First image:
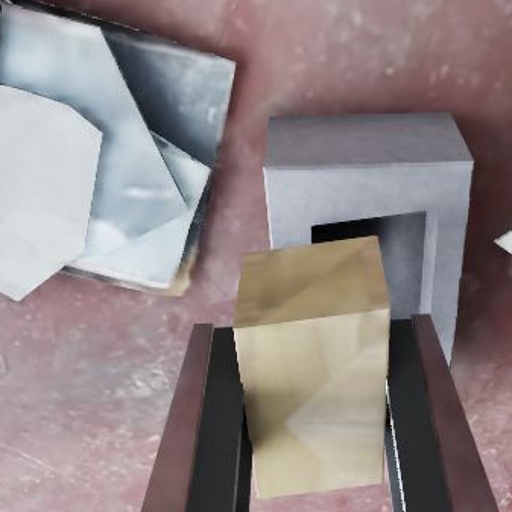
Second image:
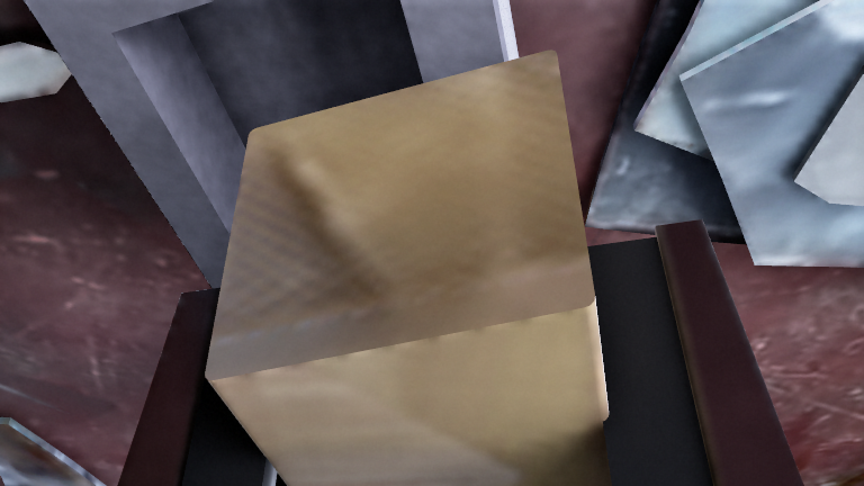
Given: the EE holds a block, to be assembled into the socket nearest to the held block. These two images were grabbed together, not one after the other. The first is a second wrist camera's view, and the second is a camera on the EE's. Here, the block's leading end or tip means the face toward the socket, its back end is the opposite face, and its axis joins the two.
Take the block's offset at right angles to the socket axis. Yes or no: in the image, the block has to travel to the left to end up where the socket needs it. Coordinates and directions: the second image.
Yes

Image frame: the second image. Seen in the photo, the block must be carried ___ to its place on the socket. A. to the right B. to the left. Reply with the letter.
B

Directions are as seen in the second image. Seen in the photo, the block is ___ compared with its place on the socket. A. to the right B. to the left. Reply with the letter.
A

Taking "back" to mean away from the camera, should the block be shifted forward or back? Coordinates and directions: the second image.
back
